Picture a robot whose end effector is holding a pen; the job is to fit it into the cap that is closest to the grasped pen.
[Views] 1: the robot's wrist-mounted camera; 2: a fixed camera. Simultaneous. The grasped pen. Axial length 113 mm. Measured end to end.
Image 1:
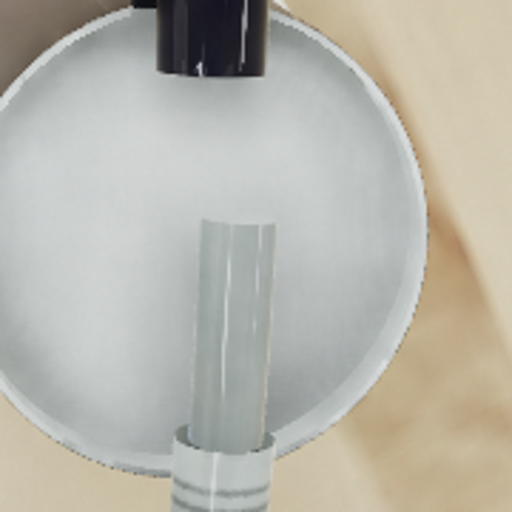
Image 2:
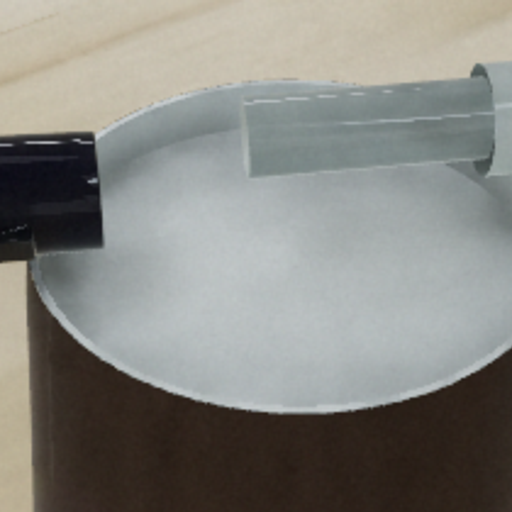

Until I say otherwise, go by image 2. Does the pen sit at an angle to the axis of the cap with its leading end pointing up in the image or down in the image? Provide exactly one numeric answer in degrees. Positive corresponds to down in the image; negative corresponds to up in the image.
1
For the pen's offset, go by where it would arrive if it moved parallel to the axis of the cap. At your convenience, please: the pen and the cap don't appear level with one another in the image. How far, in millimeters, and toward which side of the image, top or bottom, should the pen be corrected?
Toward the bottom, 4.6 mm
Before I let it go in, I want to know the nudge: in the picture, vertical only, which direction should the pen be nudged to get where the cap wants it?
Down
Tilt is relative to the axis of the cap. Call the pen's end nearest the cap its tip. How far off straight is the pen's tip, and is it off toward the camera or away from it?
2°, away from the camera
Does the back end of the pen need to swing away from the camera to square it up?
Yes
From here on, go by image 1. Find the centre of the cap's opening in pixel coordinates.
(210, 74)
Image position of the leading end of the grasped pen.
(238, 218)
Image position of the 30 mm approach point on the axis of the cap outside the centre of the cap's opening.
(201, 325)
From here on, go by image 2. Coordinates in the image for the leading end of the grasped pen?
(244, 138)
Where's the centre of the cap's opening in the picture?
(100, 190)
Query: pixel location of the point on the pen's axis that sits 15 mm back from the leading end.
(378, 126)
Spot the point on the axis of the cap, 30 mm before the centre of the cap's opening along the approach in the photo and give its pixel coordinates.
(370, 172)
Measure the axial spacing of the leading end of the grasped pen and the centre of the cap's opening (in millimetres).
16.3
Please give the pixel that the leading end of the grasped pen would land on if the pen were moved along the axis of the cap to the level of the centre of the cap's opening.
(96, 147)
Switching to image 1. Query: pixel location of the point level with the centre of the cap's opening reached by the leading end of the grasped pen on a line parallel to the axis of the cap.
(244, 77)
